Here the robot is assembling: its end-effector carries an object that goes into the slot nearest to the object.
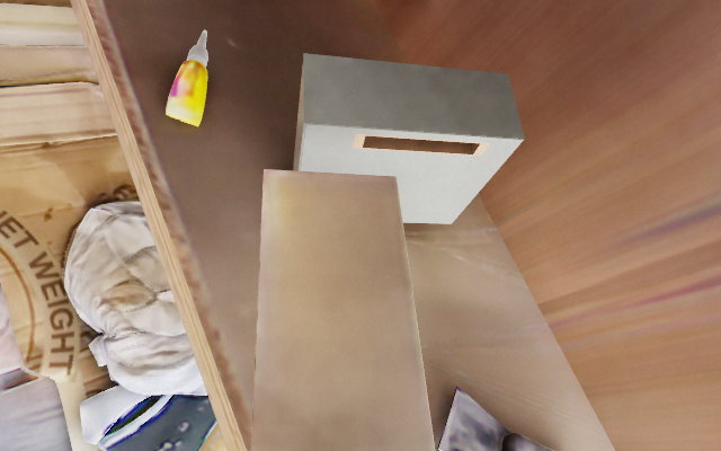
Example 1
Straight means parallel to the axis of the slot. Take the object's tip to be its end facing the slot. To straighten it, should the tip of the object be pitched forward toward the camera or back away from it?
The tip should be pitched forward toward the camera.

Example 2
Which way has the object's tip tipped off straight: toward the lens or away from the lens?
Away from the lens, by 5°.
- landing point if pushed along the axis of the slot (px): [329, 126]
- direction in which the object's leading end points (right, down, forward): [-0.08, -0.86, 0.50]

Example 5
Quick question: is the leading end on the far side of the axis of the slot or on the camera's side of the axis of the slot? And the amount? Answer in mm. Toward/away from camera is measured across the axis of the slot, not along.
camera's side, 17.2 mm

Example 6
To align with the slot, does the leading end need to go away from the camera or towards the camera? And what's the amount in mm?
away, 17.2 mm

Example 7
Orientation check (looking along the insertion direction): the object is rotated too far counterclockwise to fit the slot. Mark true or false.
False
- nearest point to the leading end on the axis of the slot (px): [428, 192]

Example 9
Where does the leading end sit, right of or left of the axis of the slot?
left

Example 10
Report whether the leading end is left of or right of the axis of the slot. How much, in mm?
left, 33.2 mm
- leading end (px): [331, 176]
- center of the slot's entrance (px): [421, 145]
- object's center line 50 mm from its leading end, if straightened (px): [336, 325]
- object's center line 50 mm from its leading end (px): [339, 321]

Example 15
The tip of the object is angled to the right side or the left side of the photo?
It is angled to the left side.
